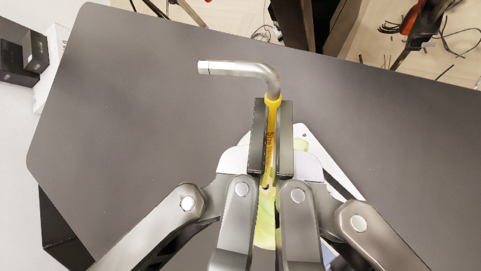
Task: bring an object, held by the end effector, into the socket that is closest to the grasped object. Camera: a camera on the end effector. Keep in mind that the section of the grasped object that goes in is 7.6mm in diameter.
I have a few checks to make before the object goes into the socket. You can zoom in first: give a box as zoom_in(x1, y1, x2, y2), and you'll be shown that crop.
zoom_in(210, 140, 310, 240)
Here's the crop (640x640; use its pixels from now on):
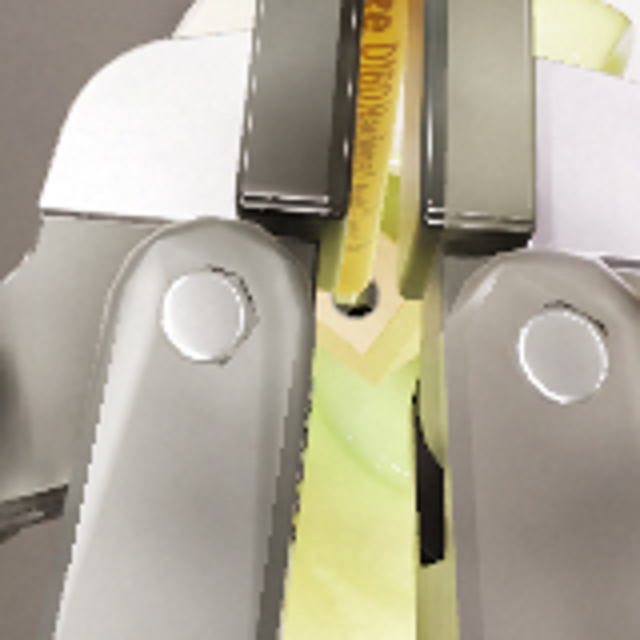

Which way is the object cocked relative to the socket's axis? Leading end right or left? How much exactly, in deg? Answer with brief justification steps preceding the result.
Leading end at (345, 292)
50 mm back along its center line: (355, 186)
If it were straight, that would be at (315, 192)
The difference has a component of 40.3 px right
At about 7.5 px/mm, that's 40.3 / 7.5 = 5.4 mm
Its back end leans asin(5.4 / 50) = 6° that way, so its leading end points left
Final answer: 6 deg left

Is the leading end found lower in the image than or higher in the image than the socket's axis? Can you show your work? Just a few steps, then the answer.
Leading end at (345, 292), socket at (354, 294)
Gap along the axis ≈ 21.1 mm
Pushed straight in, it lands at (354, 322)
Its miss has a component of 27.8 px down in the image
Scale that way ≈ 5.45 px/mm
Offset = 27.8 / 5.45 = 5.1 mm
Final answer: lower

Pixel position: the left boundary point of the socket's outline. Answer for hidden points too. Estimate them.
(332, 295)

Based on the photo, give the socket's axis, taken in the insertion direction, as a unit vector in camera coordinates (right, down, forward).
[0.19, 0.49, 0.85]

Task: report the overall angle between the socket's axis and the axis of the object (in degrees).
6
